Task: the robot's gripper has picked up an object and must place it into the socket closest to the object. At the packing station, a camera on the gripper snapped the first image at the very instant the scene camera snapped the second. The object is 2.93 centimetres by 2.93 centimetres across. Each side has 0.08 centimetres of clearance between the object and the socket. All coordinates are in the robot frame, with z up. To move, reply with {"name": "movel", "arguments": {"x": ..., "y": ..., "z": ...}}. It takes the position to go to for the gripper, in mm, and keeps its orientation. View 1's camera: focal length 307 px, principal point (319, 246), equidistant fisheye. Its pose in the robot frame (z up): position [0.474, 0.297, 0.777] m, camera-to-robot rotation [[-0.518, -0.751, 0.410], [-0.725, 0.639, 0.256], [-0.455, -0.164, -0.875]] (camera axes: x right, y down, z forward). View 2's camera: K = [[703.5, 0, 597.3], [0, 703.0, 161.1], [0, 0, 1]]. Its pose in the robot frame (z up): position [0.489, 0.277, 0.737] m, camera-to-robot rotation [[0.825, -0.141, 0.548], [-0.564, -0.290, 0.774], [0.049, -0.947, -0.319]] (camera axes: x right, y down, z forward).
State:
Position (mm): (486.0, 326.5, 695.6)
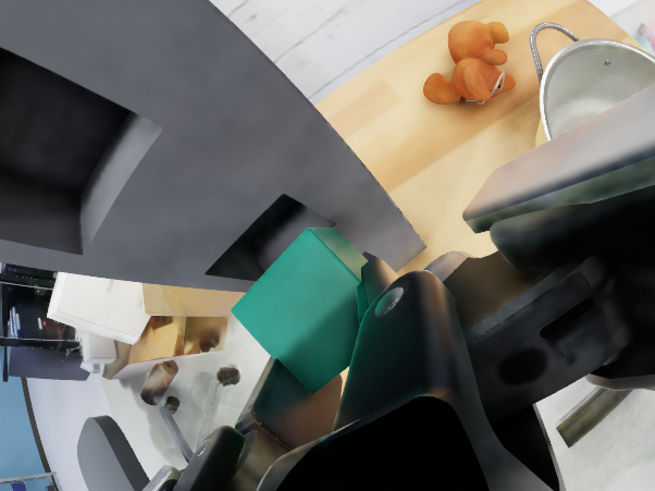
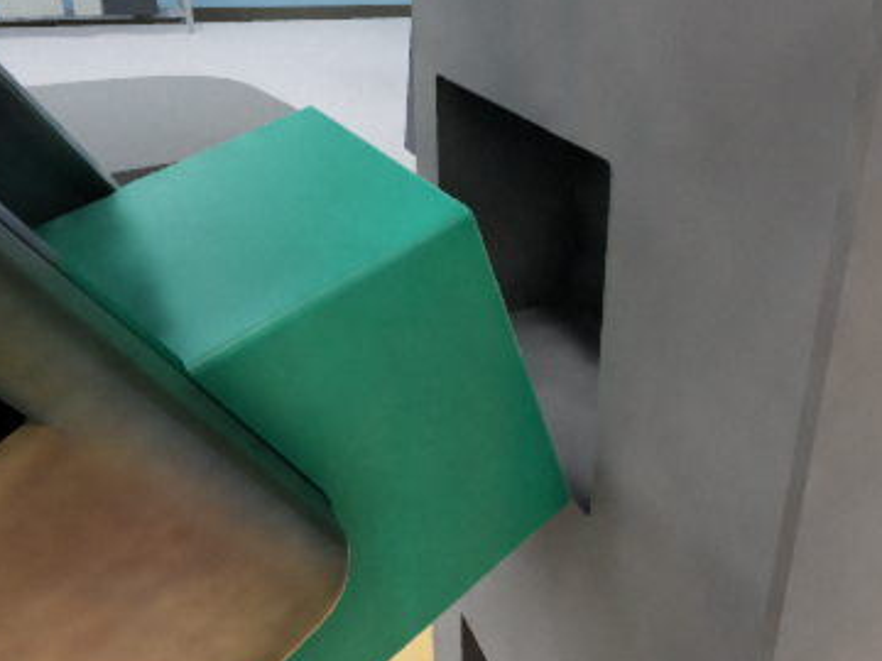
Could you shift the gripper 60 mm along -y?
{"name": "movel", "arguments": {"x": 486.0, "y": 266.5, "z": 695.6}}
